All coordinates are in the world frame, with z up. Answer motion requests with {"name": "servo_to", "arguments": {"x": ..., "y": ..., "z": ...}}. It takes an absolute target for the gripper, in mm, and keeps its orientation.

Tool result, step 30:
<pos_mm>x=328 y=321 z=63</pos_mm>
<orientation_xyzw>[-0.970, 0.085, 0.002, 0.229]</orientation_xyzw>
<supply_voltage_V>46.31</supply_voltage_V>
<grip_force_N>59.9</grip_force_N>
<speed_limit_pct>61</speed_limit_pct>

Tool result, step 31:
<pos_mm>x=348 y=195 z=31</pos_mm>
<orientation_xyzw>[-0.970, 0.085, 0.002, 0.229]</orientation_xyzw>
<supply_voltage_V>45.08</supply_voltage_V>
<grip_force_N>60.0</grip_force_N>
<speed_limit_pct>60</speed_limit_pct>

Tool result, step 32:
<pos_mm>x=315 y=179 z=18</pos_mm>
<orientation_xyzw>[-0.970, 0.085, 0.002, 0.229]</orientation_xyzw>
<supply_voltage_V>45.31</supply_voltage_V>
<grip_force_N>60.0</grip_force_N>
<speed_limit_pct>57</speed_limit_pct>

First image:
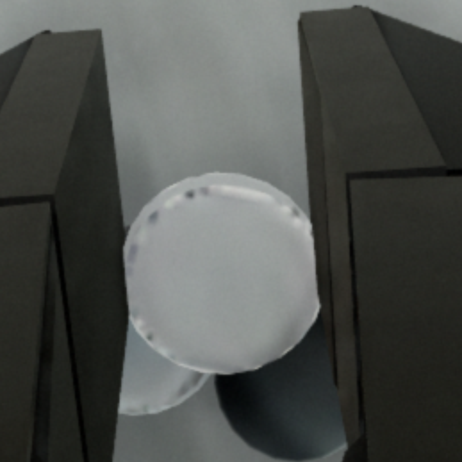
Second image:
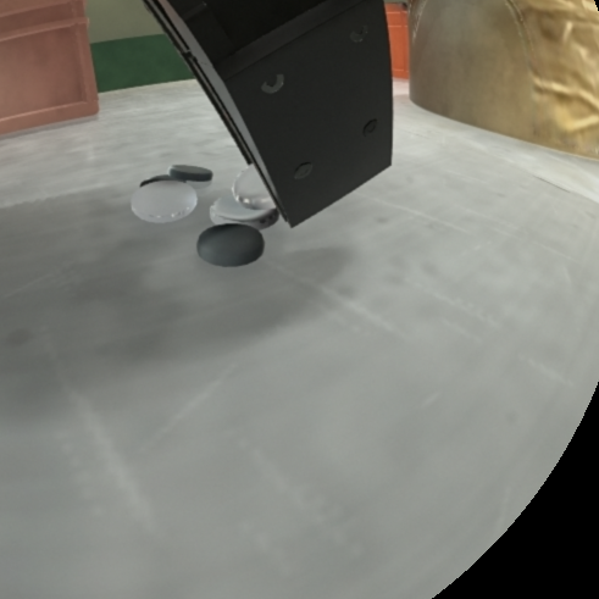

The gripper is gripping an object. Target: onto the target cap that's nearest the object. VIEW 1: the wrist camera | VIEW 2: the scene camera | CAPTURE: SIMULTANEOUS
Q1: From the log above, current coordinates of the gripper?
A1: x=315 y=179 z=18
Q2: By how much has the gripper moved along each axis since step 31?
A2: x=-33 y=-16 z=-13
